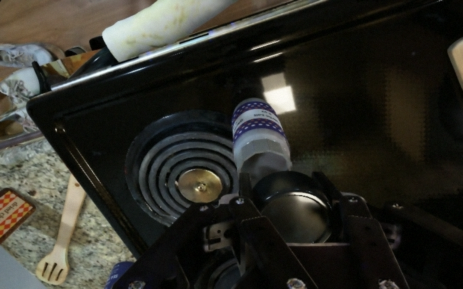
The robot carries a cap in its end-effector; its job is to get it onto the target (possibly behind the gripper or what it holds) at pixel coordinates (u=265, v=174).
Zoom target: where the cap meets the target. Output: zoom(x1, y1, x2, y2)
zoom(210, 120, 350, 260)
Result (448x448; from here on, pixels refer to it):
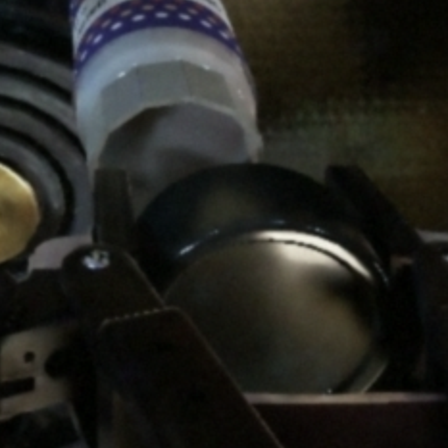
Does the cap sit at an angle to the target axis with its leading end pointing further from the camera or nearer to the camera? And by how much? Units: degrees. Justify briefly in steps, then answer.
If it were straight, the cap would be seen about 43° from end-on
It's seen about 37° from end-on
Its rear end leans 43 - 37 = 6° nearer to the camera, so its leading end points further from the camera
Answer: 6° further
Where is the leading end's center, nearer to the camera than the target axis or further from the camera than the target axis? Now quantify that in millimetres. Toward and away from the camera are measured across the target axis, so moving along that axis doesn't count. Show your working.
Leading end at (239, 260), target at (176, 173)
Gap along the axis ≈ 23.4 mm
Pushed straight on, it lands at (219, 188)
Its miss has a component of 23.7 px further from the camera
Scale that way ≈ 3.7 px/mm
Offset = 23.7 / 3.7 = 6.4 mm
Answer: 6.4 mm further
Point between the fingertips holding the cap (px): (222, 205)
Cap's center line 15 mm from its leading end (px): (256, 311)
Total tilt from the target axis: 6°
